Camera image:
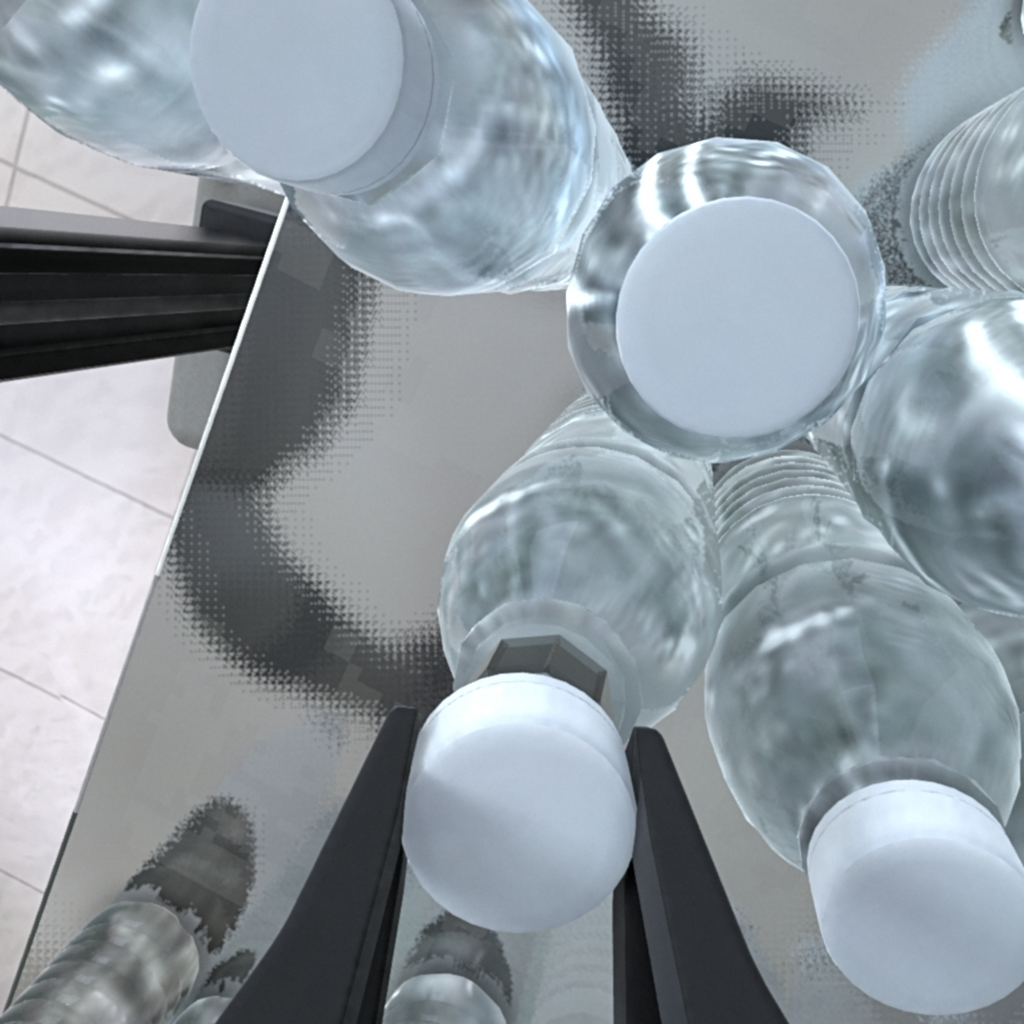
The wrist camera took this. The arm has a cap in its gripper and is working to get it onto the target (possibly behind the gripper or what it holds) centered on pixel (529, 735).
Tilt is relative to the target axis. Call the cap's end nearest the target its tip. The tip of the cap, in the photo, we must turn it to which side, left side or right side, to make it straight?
right
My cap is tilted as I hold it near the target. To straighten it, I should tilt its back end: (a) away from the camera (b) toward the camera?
a
